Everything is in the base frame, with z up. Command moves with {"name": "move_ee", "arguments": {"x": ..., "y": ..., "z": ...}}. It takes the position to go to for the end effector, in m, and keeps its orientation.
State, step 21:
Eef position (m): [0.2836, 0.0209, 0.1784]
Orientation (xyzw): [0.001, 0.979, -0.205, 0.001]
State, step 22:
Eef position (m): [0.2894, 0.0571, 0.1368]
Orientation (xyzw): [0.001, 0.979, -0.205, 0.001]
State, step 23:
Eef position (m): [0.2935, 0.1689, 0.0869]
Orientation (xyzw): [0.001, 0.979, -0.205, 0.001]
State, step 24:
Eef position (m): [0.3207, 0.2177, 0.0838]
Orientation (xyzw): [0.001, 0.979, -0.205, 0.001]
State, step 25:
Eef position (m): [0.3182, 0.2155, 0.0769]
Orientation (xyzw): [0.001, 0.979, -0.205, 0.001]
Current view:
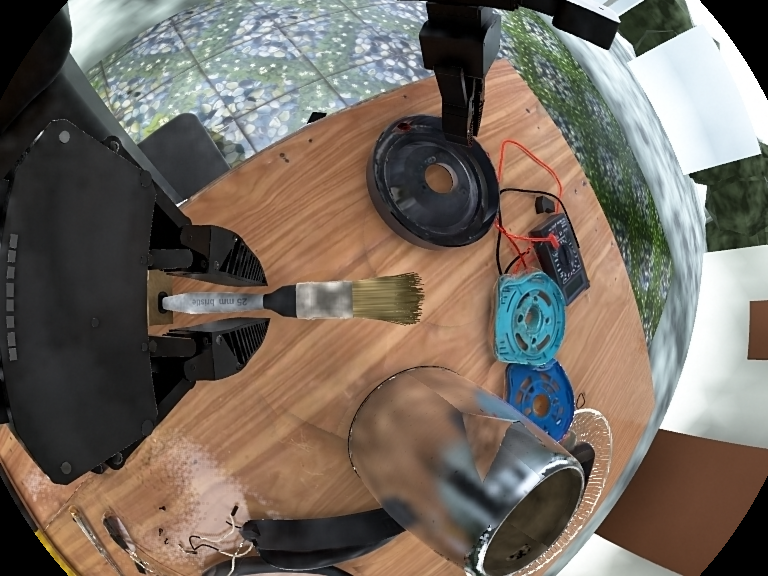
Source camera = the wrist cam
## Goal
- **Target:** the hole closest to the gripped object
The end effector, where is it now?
[0.3182, 0.2155, 0.0769]
